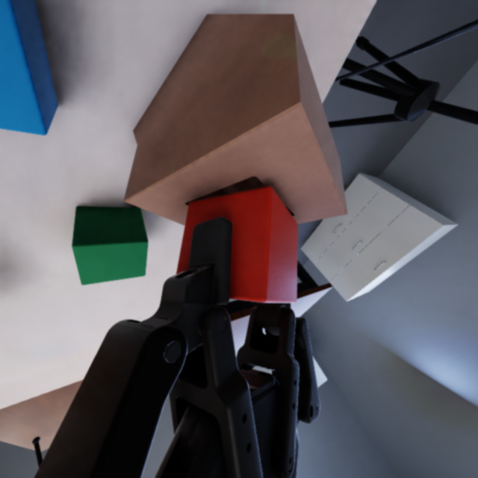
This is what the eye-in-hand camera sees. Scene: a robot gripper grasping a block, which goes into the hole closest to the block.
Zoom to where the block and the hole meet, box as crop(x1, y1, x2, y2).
crop(150, 80, 390, 320)
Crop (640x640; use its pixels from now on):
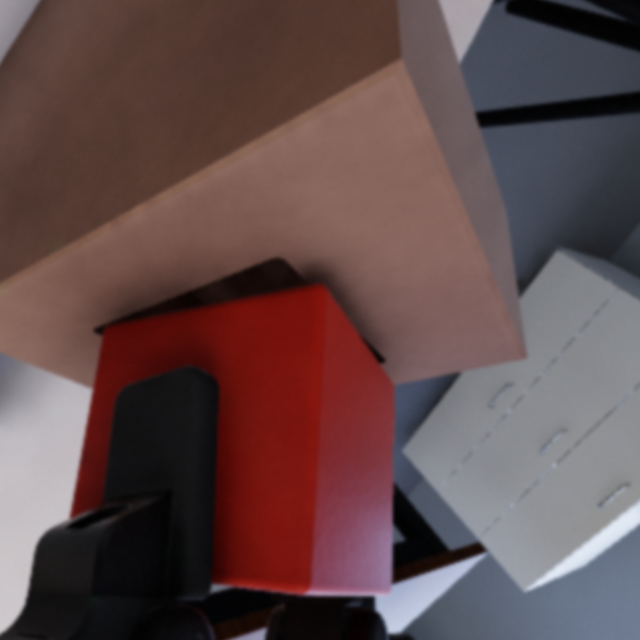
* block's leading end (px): [259, 355]
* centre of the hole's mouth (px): [244, 346]
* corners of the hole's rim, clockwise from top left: [89, 330], [280, 255], [387, 362], [224, 398]
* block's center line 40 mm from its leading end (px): [242, 534]
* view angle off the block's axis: 67°
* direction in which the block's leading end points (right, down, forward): [0.10, -0.96, 0.27]
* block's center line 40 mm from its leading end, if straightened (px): [253, 534]
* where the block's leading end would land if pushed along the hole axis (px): [259, 339]
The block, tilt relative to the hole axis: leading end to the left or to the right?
right
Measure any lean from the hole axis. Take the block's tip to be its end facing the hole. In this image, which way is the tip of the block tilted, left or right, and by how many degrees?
Right, 3 degrees
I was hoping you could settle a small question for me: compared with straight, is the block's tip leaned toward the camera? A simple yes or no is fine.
Yes
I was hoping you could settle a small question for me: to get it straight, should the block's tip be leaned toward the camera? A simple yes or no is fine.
No
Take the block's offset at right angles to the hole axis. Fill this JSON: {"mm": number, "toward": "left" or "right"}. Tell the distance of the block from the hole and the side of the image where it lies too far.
{"mm": 3.4, "toward": "right"}
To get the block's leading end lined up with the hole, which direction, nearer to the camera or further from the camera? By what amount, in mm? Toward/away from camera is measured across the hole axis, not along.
further, 3.7 mm
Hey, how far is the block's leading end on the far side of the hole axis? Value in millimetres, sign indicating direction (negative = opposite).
-3.7
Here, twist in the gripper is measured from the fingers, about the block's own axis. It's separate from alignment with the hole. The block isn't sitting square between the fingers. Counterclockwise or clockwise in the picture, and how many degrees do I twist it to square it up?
Counterclockwise, 8°
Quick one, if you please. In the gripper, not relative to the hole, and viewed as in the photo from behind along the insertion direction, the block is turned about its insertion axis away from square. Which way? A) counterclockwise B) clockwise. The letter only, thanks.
B
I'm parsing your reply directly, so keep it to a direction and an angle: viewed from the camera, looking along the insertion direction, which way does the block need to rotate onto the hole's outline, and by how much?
counterclockwise 7°
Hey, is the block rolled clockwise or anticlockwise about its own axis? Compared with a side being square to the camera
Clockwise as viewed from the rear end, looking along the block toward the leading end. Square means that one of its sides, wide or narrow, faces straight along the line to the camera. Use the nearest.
anticlockwise
